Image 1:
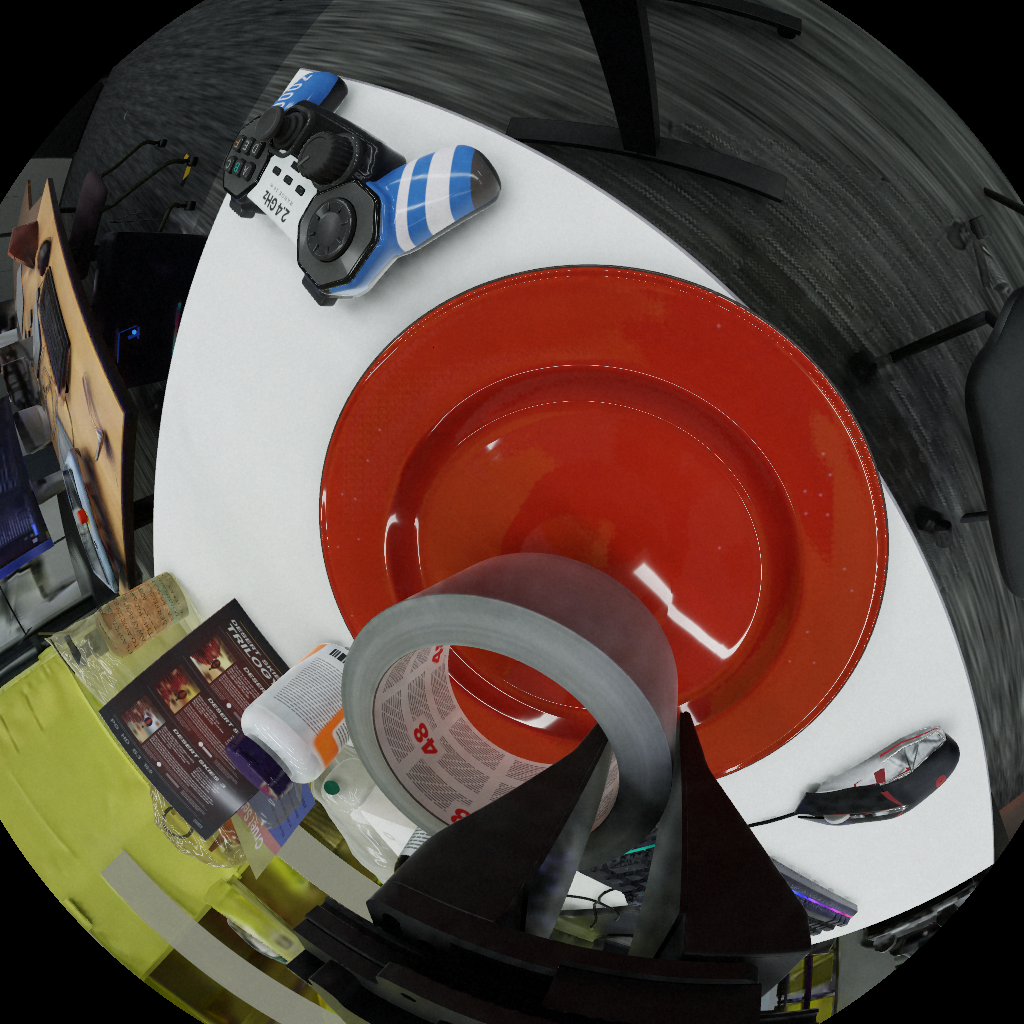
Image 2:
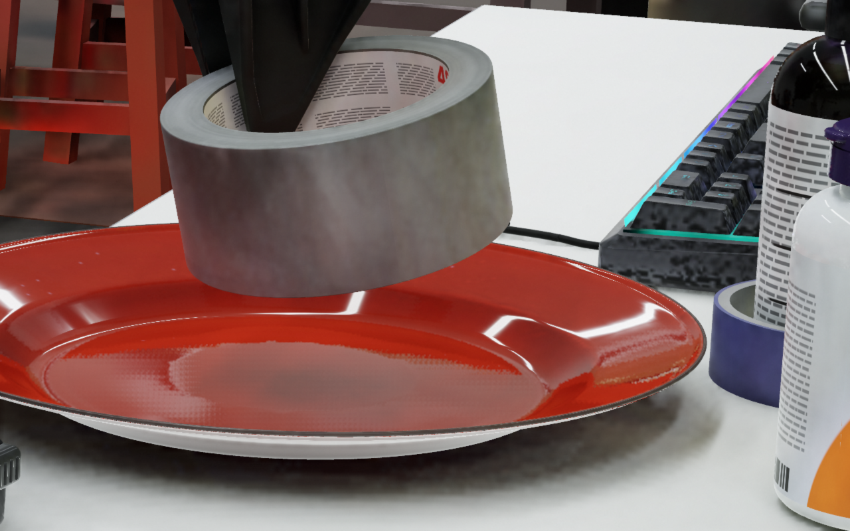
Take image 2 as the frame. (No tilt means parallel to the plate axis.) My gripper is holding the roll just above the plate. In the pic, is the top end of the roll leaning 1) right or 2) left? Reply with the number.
2
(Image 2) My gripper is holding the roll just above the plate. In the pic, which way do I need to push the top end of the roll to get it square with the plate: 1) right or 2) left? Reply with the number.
1
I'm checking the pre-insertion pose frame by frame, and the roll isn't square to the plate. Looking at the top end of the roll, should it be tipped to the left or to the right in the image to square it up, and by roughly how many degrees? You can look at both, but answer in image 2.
To the right, about 11°
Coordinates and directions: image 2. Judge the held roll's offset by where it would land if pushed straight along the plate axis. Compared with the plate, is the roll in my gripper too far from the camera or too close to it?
It's too far from the camera.
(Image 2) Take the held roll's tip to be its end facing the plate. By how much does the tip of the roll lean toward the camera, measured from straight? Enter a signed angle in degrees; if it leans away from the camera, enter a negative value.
-8°
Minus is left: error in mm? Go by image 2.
16.1 mm
